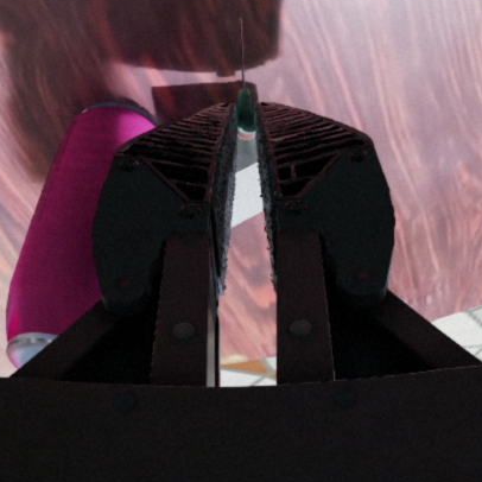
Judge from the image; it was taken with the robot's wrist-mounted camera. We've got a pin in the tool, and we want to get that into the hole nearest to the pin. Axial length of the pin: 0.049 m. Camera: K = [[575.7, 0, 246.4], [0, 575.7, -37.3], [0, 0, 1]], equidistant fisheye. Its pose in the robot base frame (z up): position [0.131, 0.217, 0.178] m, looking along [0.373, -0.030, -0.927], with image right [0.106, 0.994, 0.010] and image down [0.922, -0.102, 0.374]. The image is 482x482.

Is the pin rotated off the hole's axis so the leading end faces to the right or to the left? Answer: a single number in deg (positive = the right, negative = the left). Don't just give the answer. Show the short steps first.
Leading end at [246, 131]
30 mm back along its center line: [242, 67]
If it were straight, that would be at [244, 70]
The difference has a component of 1.6 px to the left
At about 3.43 px/mm, that's 1.6 / 3.43 = 0.5 mm
Its rear end leans asin(0.5 / 30) = 1° that way, so its leading end points to the right
=> 1

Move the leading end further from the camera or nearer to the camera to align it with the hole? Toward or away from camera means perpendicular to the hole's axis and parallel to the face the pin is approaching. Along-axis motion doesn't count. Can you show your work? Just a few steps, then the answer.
Leading end at [246, 131], hole at [244, 144]
Gap along the axis ≈ 2.9 mm
Pushed straight in, it lands at [247, 137]
Its miss has a component of 7.0 px further from the camera
Scale that way ≈ 2.42 px/mm
Offset = 7.0 / 2.42 = 2.9 mm
=> Nearer

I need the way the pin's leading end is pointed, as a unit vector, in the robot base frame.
[0.97, -0.06, -0.22]

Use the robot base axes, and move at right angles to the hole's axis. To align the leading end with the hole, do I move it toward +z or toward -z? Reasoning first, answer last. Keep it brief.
Move to the right ≈ -0.9 mm, along [0.07, 1.00, -0.02]
Move further from the camera ≈ -2.9 mm, along [-0.25, 0.00, -0.97]
z: -0.9 × -0.02 + -2.9 × -0.97 = 2.8 mm
=> +z

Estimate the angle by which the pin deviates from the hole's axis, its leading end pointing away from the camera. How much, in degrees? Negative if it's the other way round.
-2

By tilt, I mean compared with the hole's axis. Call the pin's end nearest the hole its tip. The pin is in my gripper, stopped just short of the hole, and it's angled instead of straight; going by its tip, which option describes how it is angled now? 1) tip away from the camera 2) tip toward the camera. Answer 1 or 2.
2

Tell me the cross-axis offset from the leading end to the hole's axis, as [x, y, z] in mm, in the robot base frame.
[0.7, -0.8, 2.8]

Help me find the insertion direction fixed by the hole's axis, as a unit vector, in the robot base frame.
[0.97, -0.07, -0.25]

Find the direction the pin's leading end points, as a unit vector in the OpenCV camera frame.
[0.04, 0.82, 0.57]

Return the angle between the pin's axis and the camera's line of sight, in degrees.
39°

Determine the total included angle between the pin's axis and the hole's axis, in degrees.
2°
